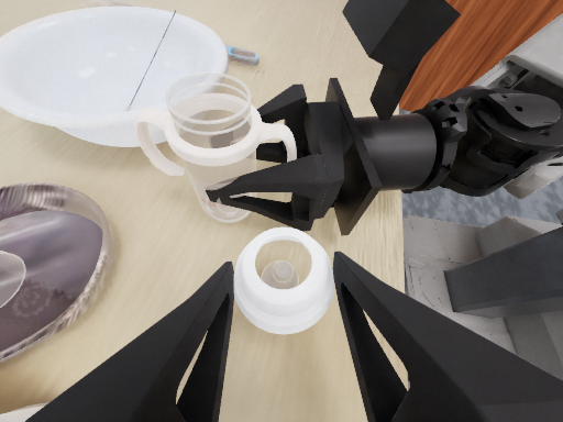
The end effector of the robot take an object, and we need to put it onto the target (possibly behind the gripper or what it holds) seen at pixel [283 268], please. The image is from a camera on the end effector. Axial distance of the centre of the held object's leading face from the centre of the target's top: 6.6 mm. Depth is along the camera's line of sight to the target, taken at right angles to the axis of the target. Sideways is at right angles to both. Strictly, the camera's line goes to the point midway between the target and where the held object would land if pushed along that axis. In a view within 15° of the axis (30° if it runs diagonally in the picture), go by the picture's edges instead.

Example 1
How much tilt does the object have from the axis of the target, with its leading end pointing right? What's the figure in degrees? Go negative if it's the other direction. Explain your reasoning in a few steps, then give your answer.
Leading end at (283, 278)
20 mm back along its center line: (283, 263)
If it were straight, that would be at (288, 267)
The difference has a component of 5.9 px left
At about 2.24 px/mm, that's 5.9 / 2.24 = 2.6 mm
Its top leans asin(2.6 / 20) = 7° that way, so its leading end points right
Answer: 7
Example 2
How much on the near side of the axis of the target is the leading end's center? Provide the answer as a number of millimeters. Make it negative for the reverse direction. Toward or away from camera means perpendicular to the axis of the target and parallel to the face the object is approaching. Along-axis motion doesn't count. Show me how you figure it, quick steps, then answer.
Leading end at (283, 278), target at (283, 268)
Gap along the axis ≈ 6.6 mm
Pushed straight on, it lands at (282, 281)
Its miss has a component of 12.4 px to the near side
Scale that way ≈ 1.79 px/mm
Offset = 12.4 / 1.79 = 6.9 mm
Answer: 6.9
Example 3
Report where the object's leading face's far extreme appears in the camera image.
(298, 238)
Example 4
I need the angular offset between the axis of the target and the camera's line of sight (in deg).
17 degrees
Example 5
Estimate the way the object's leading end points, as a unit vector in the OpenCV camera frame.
[0.01, 0.59, 0.81]
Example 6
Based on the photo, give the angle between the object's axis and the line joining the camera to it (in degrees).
19 degrees
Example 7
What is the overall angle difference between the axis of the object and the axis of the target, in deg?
8 degrees
